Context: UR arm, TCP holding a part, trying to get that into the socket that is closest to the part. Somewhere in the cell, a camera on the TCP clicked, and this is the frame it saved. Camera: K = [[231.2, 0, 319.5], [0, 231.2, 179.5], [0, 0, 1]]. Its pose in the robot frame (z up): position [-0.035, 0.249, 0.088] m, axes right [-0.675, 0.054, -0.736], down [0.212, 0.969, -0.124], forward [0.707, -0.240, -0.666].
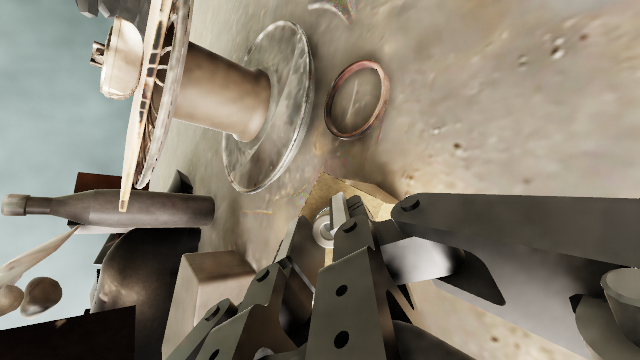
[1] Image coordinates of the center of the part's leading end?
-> [331, 225]
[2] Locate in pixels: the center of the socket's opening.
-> [334, 226]
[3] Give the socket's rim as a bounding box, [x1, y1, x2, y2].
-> [314, 206, 354, 247]
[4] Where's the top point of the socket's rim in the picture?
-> [334, 206]
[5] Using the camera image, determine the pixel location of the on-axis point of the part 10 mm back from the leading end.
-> [329, 231]
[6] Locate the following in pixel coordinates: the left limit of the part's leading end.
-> [315, 224]
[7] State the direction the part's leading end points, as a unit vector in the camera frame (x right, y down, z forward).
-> [0.16, -0.09, 0.98]
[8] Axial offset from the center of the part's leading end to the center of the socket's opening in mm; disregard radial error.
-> Can't tell exactly when looking along the axis: about 0 to 8 mm. A side view would help.
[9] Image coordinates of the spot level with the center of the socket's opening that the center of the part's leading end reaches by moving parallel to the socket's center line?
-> [331, 224]
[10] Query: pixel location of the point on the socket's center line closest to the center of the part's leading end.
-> [334, 227]
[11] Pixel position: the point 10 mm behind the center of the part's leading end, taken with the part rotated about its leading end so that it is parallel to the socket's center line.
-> [331, 226]
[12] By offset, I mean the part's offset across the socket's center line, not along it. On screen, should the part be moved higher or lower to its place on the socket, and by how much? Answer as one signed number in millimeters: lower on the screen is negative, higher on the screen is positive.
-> -1 mm
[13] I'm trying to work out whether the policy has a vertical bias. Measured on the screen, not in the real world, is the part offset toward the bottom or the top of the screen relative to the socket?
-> Top
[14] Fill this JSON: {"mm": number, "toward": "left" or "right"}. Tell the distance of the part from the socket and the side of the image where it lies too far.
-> {"mm": 1, "toward": "left"}
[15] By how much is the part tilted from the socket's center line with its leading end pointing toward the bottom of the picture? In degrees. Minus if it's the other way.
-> -12.8
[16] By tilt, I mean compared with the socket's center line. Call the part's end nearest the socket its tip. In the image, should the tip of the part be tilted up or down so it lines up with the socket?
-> down
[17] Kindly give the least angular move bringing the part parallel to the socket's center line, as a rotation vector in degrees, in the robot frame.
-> [8, -7, 9]
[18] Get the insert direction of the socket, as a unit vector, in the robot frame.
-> [0.69, -0.10, -0.72]
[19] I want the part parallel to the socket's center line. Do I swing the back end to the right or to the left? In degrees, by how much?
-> right, 6.0°
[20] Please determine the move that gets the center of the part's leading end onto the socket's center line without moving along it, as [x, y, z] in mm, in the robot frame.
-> [-0.9, 1.1, -1.1]
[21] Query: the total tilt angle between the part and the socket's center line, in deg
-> 14.2°
